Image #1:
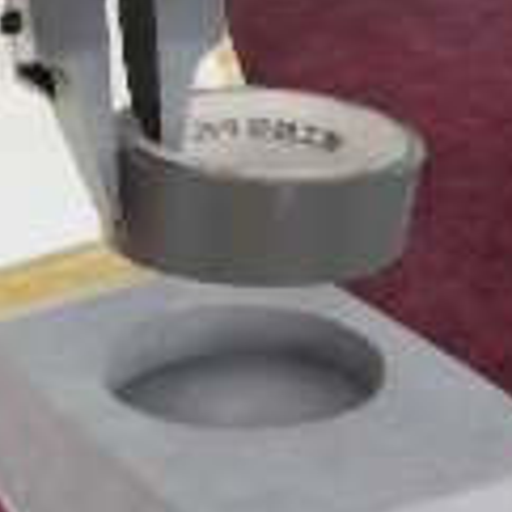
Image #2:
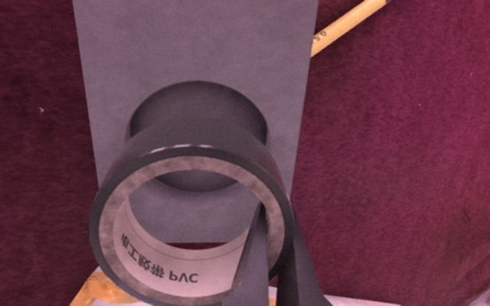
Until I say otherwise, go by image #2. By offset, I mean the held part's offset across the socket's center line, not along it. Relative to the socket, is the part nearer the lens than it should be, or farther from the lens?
Farther

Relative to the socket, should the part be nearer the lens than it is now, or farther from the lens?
Nearer

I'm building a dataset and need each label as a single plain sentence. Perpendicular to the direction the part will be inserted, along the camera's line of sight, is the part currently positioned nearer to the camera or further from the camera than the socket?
It is positioned further from the camera.

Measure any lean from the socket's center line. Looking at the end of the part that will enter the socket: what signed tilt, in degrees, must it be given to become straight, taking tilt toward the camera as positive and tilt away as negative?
3°

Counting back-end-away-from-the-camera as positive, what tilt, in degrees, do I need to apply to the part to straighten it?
3 degrees
